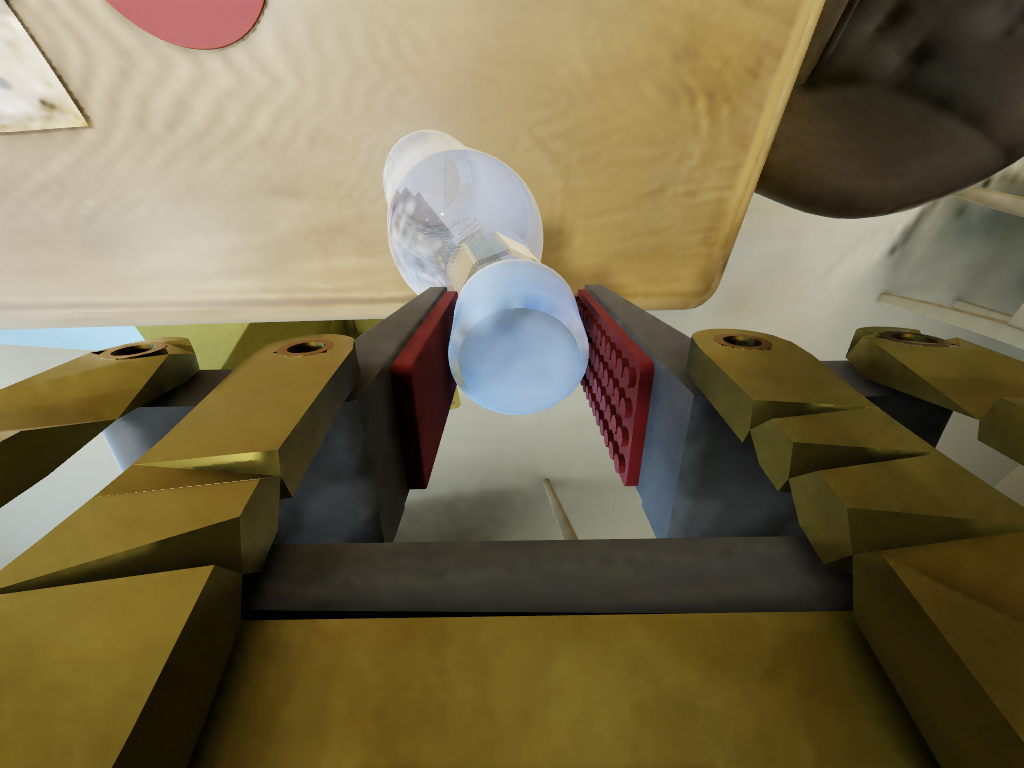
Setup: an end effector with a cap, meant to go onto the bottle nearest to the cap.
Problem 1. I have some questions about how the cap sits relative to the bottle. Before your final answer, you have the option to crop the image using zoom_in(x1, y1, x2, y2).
zoom_in(410, 190, 590, 370)
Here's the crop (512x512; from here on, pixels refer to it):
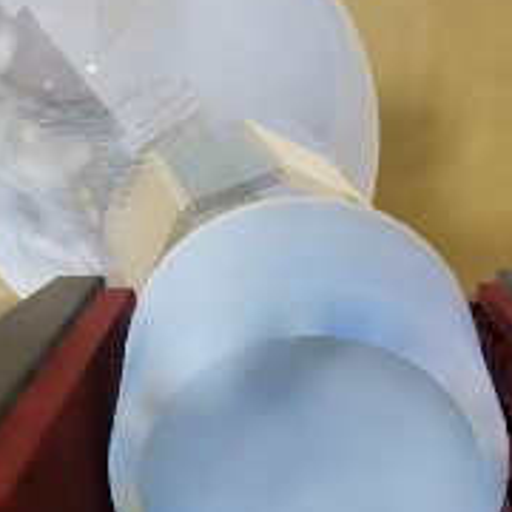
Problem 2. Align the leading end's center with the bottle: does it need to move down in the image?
no
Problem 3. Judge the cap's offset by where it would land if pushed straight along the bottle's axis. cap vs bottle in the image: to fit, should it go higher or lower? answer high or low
high
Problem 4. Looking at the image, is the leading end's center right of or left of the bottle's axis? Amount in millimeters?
0.1 mm right
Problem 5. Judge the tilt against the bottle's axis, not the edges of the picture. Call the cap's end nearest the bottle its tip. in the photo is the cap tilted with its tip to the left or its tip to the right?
right
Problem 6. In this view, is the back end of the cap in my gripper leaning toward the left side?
Yes
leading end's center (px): (301, 364)
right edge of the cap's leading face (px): (473, 362)
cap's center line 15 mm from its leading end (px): (307, 445)
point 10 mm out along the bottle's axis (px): (299, 344)
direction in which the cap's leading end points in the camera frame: [-0.02, -0.58, 0.81]
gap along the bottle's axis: 10.2 mm
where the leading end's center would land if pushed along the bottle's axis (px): (274, 320)
